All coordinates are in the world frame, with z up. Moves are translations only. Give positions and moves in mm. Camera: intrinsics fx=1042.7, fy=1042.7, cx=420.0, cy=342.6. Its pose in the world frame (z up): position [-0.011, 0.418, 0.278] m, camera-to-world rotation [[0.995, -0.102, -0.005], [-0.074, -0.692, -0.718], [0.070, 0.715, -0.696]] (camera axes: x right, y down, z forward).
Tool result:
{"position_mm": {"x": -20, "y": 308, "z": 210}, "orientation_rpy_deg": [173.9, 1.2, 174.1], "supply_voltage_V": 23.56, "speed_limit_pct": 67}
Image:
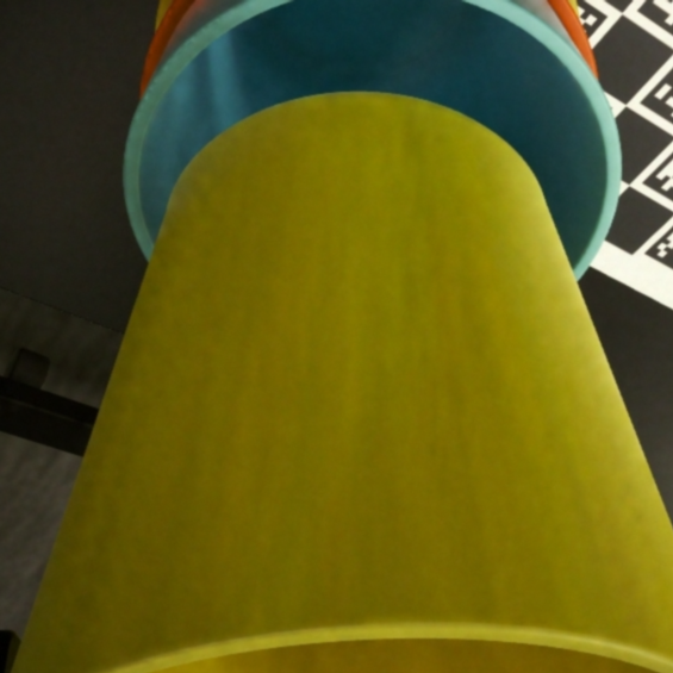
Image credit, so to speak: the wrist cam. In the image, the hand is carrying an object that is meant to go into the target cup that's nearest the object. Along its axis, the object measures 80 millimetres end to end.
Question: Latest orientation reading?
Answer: [173.9, 1.2, 174.1]
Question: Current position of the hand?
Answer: {"x": -20, "y": 308, "z": 210}
